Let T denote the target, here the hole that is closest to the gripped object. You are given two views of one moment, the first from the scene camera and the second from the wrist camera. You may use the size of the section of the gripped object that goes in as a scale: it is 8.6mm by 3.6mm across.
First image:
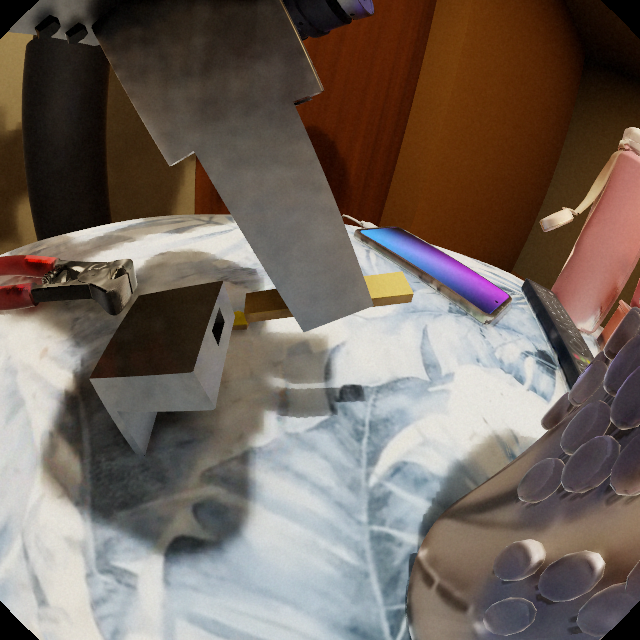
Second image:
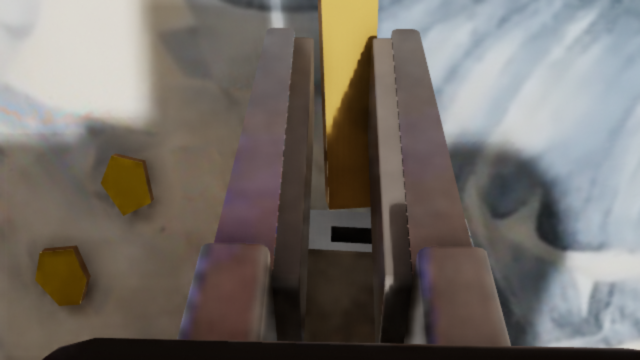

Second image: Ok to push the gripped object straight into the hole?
Not yet. Swing the gripped object's tail end 4 degrees right, pivoting on its leading end. Turn it 12 degrees clockwise, as seen from its tail end. Move the gripped object 2.3 mm right and 3.3 mm away from the camera. Then slide it straight in.
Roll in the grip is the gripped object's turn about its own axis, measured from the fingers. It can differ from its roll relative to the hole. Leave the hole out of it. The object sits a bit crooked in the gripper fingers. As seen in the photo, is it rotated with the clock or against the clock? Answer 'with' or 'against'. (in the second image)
against
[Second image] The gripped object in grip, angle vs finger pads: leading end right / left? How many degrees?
1 degree right
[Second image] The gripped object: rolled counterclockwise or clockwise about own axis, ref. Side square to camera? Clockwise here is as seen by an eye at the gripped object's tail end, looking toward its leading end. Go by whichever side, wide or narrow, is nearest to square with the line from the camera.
counterclockwise
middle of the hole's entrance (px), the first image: (218, 326)
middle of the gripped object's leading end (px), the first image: (245, 307)
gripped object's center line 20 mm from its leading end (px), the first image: (317, 298)
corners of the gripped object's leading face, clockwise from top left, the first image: (244, 293), (247, 302), (247, 322), (243, 314)
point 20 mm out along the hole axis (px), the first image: (288, 317)
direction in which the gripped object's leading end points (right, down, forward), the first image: [-0.99, 0.14, -0.07]
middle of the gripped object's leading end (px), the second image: (348, 204)
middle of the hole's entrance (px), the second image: (358, 235)
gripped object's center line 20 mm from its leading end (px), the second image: (348, 100)
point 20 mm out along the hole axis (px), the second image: (366, 141)
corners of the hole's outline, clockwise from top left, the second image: (331, 226), (385, 229), (386, 244), (330, 241)
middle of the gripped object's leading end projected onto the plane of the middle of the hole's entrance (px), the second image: (345, 243)
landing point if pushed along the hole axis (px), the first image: (217, 311)
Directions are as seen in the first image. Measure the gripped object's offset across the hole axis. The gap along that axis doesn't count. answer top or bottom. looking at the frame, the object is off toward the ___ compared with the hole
top
